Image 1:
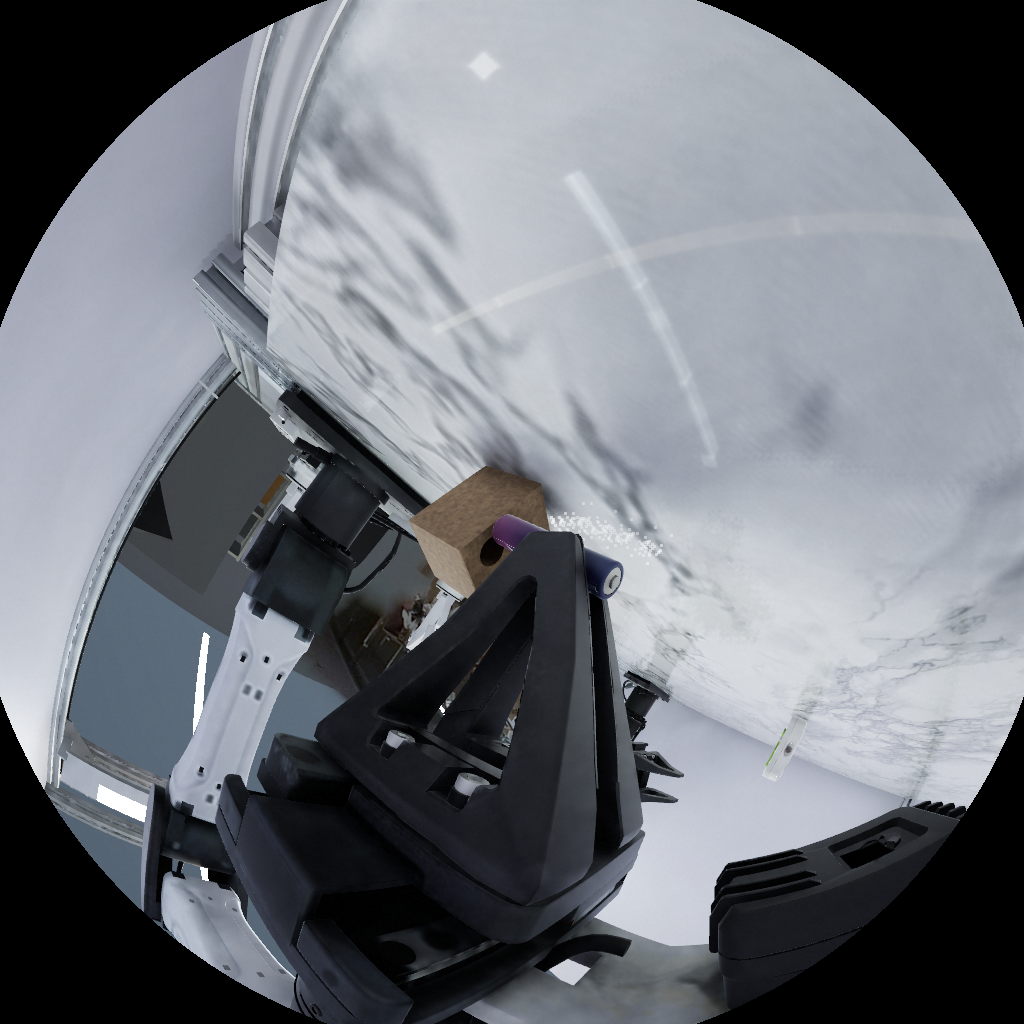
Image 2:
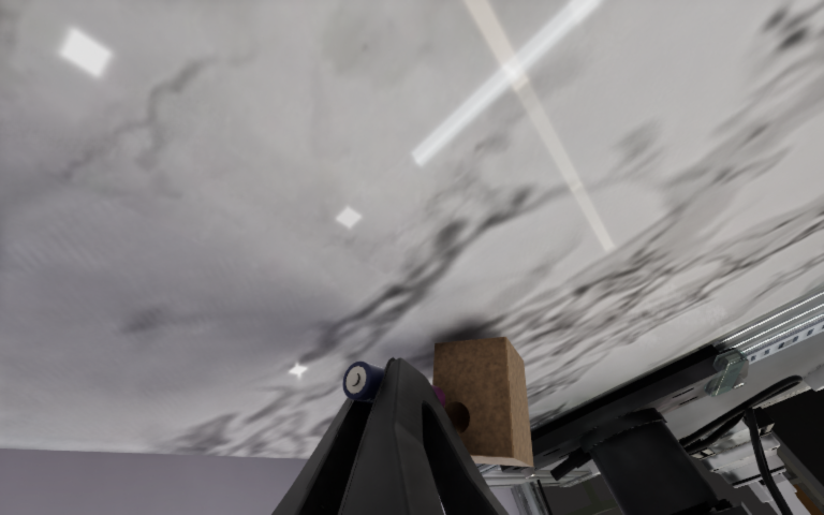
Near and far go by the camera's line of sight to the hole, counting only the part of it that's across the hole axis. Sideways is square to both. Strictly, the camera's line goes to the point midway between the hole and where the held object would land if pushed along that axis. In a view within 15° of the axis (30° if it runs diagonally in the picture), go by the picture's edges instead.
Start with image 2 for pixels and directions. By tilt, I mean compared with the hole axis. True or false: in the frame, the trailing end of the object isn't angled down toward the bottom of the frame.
False

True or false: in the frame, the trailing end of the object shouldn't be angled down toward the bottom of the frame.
True

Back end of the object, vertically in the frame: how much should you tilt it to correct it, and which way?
7°, up

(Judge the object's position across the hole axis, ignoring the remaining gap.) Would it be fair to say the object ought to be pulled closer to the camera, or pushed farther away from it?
pulled

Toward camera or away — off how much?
8.6 mm away from the camera.

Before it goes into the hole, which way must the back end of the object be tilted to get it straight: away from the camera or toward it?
The back end must be tilted 3° toward the camera.

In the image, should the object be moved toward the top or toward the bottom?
Bottom

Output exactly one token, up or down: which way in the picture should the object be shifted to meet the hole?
down

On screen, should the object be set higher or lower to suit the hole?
lower
